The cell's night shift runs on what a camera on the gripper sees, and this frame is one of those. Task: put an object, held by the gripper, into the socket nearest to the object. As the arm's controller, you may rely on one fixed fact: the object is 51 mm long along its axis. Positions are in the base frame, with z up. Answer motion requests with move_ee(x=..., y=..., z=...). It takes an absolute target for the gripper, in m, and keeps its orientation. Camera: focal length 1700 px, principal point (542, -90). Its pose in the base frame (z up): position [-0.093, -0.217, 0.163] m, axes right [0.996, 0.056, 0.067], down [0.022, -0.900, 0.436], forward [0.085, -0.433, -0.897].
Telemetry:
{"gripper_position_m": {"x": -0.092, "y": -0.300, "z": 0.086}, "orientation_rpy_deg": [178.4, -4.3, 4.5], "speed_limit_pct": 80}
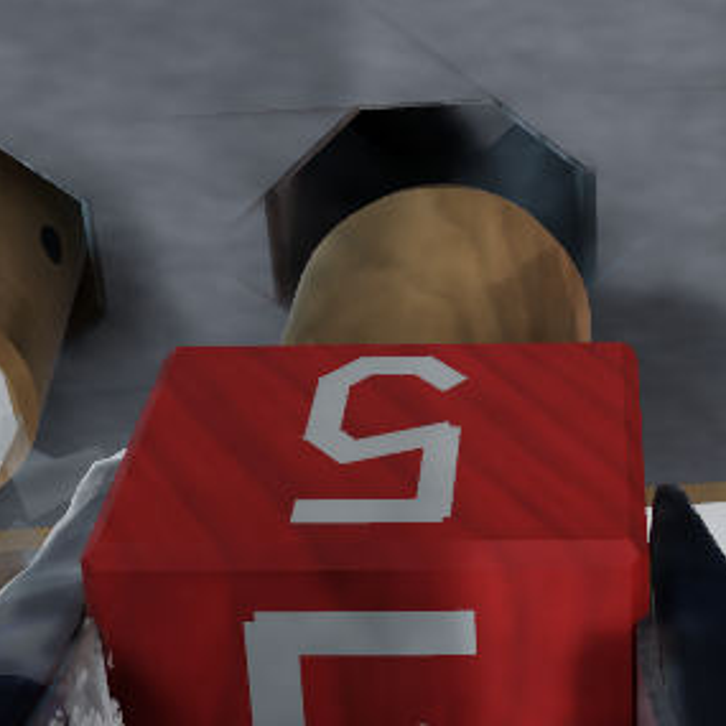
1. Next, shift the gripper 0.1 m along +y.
move_ee(x=-0.092, y=-0.200, z=0.086)
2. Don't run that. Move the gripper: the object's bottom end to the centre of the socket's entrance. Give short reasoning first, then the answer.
Now at {"x": -0.092, "y": -0.300, "z": 0.086}
Move by {"x": -0.001, "y": -0.002, "z": -0.011}
x: -0.092 - 0.001 = -0.093
y: -0.300 - 0.002 = -0.302
z: 0.086 - 0.011 = 0.075
Answer: move_ee(x=-0.093, y=-0.302, z=0.075)
